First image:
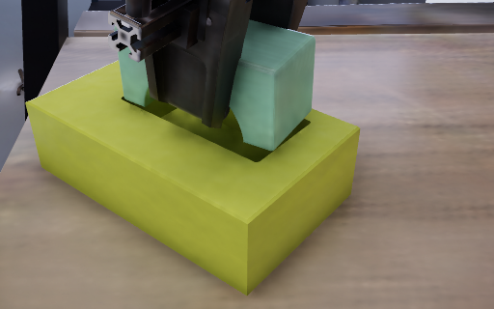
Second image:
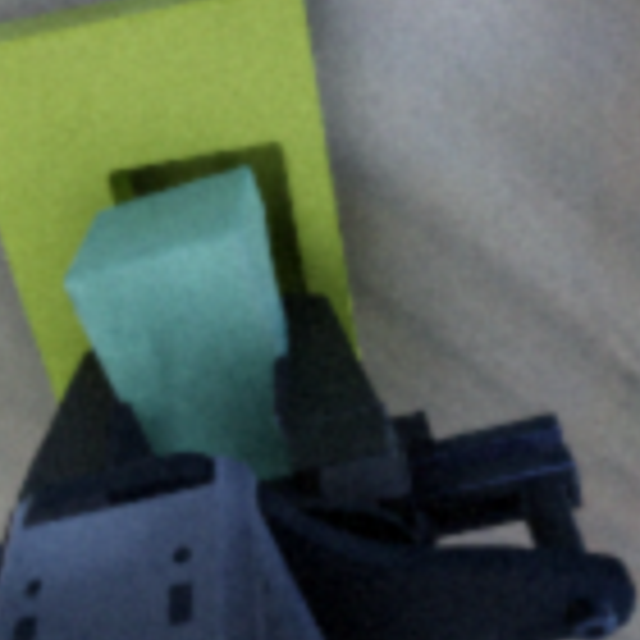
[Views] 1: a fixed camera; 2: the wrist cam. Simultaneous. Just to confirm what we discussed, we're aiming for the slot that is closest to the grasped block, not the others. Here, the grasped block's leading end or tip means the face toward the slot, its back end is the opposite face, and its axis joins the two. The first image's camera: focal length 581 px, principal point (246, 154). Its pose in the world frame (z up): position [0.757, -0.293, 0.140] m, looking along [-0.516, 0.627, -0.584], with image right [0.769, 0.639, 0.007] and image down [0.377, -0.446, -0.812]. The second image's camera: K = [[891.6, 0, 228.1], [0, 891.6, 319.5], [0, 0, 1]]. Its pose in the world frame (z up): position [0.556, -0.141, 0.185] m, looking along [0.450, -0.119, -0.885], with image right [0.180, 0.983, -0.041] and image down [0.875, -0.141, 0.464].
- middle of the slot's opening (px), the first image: (213, 109)
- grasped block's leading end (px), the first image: (216, 105)
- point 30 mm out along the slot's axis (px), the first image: (210, 32)
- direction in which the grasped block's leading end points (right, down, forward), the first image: [-0.01, 0.80, 0.61]
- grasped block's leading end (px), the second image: (228, 330)
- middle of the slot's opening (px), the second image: (227, 314)
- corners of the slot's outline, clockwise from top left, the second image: (105, 172), (281, 139), (334, 437), (185, 458)
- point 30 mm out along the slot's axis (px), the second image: (220, 398)
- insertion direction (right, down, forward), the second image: [0.04, -0.46, 0.89]
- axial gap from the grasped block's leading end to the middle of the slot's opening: 2.6 mm
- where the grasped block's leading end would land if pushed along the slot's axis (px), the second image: (228, 323)
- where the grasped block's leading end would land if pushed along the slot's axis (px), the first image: (216, 111)
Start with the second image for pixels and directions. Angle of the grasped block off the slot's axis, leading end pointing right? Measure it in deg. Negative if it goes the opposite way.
1
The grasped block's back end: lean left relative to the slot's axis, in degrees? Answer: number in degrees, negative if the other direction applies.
1
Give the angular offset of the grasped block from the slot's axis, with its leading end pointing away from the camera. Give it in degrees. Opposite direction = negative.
-1
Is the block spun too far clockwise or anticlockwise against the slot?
anticlockwise
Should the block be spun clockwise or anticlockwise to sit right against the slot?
clockwise
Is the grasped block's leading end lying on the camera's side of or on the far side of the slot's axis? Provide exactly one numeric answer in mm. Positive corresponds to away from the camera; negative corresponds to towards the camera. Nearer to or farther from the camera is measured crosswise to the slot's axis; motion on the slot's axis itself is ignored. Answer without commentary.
2.0
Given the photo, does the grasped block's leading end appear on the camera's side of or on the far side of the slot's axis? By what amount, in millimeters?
2.0 mm to the far side
